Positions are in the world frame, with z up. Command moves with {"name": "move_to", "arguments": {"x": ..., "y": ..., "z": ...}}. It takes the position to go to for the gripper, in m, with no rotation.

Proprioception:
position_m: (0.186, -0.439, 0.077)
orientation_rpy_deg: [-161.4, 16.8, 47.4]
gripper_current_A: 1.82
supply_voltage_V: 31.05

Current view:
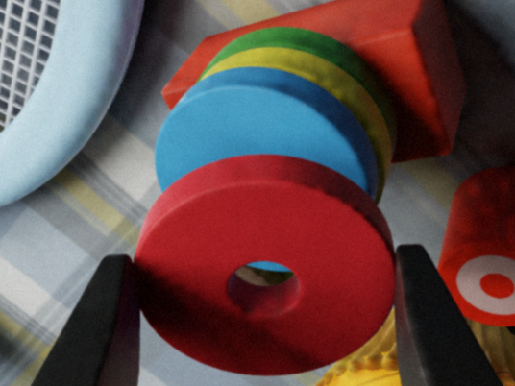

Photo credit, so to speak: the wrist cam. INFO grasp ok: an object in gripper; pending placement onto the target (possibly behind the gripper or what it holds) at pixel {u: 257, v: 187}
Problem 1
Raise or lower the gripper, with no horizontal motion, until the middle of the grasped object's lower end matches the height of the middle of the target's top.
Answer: {"name": "move_to", "arguments": {"x": 0.186, "y": -0.439, "z": 0.058}}
